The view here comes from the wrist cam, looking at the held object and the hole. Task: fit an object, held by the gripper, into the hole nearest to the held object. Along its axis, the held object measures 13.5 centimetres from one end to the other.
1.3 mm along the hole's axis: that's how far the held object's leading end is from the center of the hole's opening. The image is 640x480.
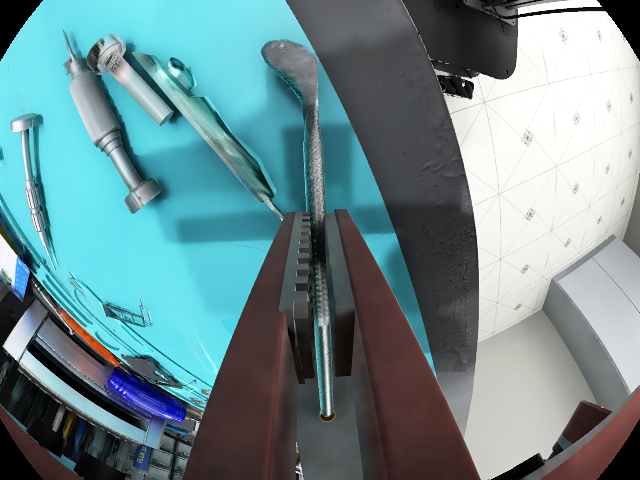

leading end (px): [327, 412]
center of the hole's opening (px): [327, 414]
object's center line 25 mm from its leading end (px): [324, 370]
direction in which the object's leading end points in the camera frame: [0.05, 0.98, 0.21]
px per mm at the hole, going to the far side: 2.1
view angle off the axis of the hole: 17 deg
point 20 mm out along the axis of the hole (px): [327, 399]
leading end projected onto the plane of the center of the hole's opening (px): [327, 413]
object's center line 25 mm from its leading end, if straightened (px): [327, 391]
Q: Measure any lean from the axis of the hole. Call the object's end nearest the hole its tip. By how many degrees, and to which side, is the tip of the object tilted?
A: 2° to the right
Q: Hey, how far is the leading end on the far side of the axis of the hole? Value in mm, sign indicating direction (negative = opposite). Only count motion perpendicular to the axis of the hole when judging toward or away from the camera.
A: 0.8
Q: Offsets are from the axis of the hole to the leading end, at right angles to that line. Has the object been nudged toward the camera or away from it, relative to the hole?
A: Away from it
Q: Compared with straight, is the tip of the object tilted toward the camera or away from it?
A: The tip is tilted 21° toward the camera.
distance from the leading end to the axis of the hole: 0.8 mm
